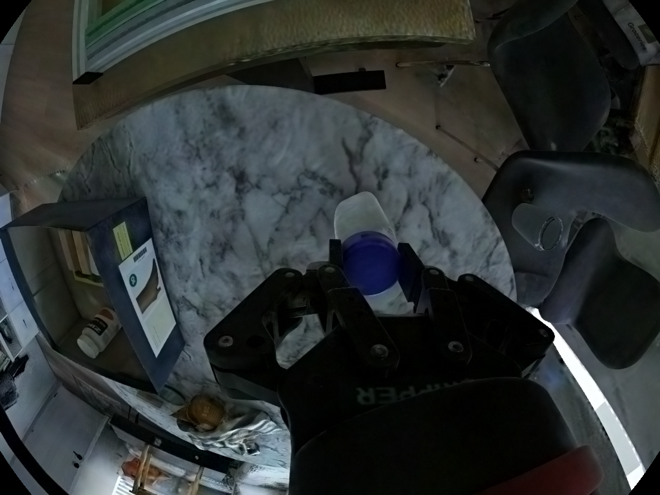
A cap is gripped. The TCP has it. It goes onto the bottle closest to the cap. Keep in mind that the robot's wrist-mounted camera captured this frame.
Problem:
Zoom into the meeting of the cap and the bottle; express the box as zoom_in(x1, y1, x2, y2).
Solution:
zoom_in(300, 170, 480, 350)
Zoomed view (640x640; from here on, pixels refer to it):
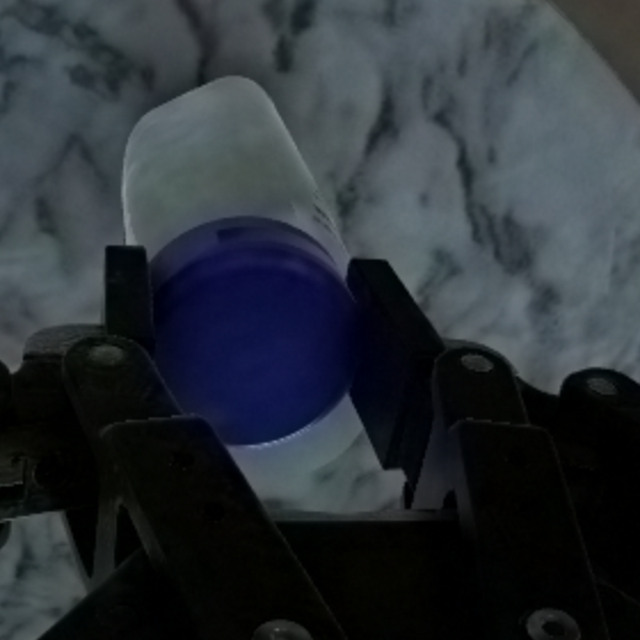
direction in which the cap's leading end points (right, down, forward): [0.00, -0.44, 0.90]

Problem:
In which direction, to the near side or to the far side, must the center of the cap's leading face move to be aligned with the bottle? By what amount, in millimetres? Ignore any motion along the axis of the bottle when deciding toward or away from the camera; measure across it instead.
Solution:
far side, 25.1 mm

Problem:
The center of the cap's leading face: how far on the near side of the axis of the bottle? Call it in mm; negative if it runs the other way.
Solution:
25.1
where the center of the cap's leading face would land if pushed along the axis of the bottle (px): (237, 306)
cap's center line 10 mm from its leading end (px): (245, 340)
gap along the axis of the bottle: 2.8 mm
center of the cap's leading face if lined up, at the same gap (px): (284, 416)
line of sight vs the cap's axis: 29.3°
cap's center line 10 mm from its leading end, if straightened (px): (245, 340)
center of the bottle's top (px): (282, 408)

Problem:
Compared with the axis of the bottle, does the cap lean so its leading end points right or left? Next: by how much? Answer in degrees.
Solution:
left, 0.7°

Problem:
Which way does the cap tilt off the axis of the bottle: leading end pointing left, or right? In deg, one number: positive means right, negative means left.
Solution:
-0.7
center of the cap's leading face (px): (238, 313)
